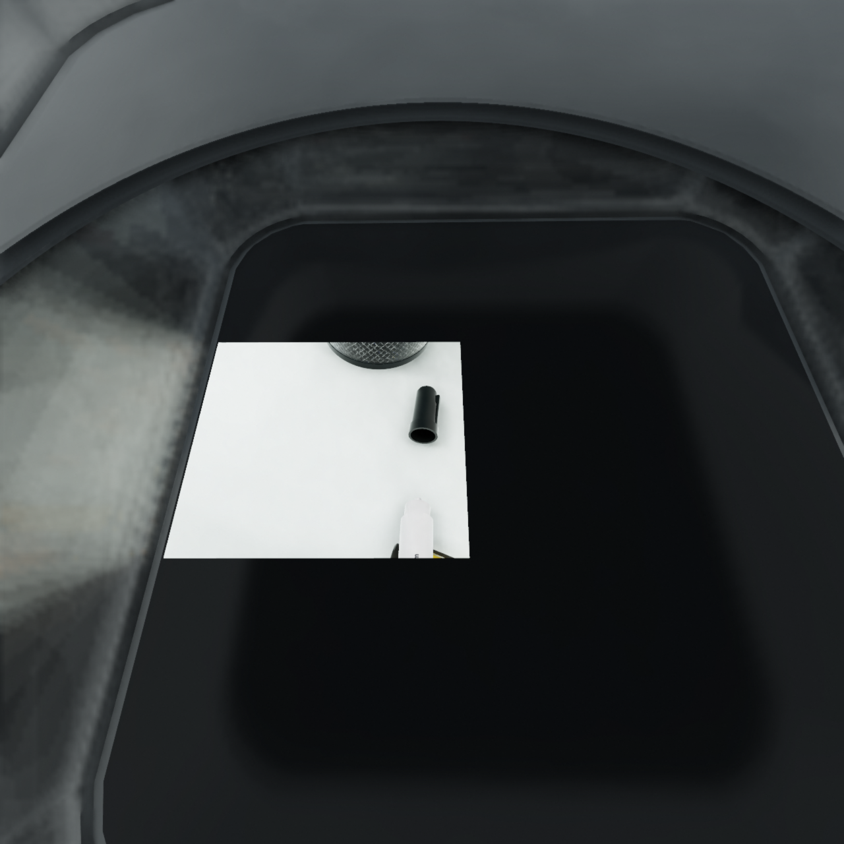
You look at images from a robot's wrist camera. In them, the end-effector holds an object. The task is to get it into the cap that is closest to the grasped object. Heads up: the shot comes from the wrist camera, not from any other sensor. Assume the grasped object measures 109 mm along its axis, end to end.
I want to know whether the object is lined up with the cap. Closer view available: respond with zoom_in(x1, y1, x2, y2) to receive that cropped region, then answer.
zoom_in(330, 410, 540, 620)
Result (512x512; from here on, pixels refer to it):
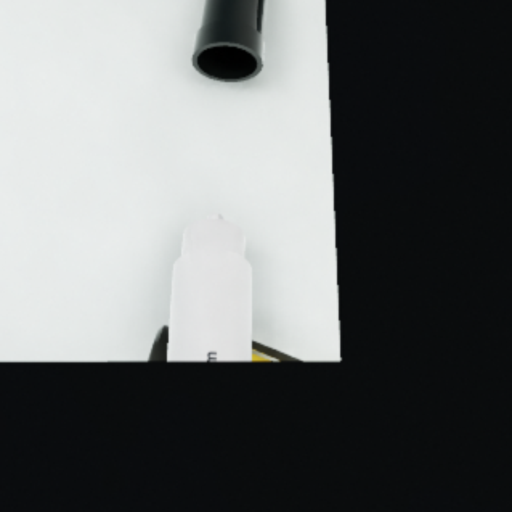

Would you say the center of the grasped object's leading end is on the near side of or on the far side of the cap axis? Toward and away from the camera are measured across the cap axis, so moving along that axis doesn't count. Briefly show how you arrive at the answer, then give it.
Leading end at [215, 213], cap at [227, 63]
Gap along the axis ≈ 34.8 mm
Pushed straight in, it lands at [227, 74]
Its miss has a component of 11.9 px to the far side
Scale that way ≈ 2.33 px/mm
Offset = 11.9 / 2.33 = 5.1 mm
So: far side

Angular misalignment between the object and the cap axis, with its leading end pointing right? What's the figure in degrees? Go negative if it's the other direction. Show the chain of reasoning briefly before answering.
Leading end at [215, 213]
20 mm back along its center line: [213, 301]
If it were straight, that would be at [207, 309]
The difference has a component of 4.9 px right
At about 5.12 px/mm, that's 4.9 / 5.12 = 1.0 mm
Its rear end leans asin(1.0 / 20) = 3° that way, so its leading end points left
So: -3

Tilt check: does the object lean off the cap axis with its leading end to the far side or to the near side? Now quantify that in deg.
11° to the far side
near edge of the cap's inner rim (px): [228, 45]
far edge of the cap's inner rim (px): [225, 79]
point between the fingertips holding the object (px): [207, 377]
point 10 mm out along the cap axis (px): [224, 100]
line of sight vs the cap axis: 57°
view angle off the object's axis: 56°
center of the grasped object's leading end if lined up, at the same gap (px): [215, 203]
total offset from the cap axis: 5.1 mm
